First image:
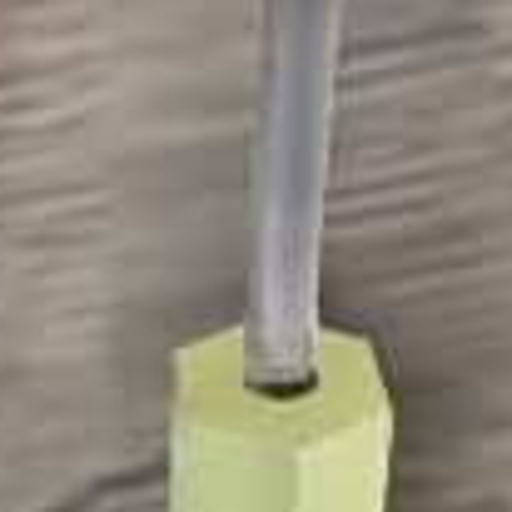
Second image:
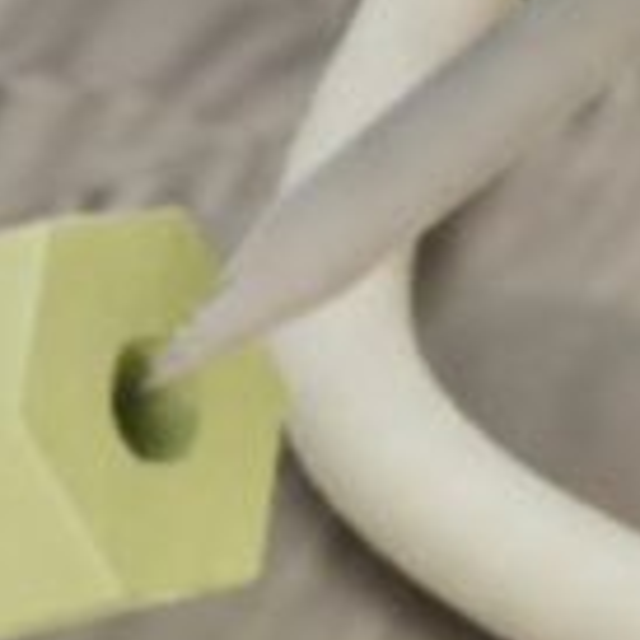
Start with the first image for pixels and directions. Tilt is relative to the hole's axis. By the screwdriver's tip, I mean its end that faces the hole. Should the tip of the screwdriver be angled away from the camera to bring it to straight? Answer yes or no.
no
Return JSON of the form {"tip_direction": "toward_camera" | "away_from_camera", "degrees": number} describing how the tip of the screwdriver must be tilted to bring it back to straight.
{"tip_direction": "toward_camera", "degrees": 19}
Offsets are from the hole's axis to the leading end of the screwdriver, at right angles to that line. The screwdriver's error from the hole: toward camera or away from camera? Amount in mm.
Toward camera, 2 mm.
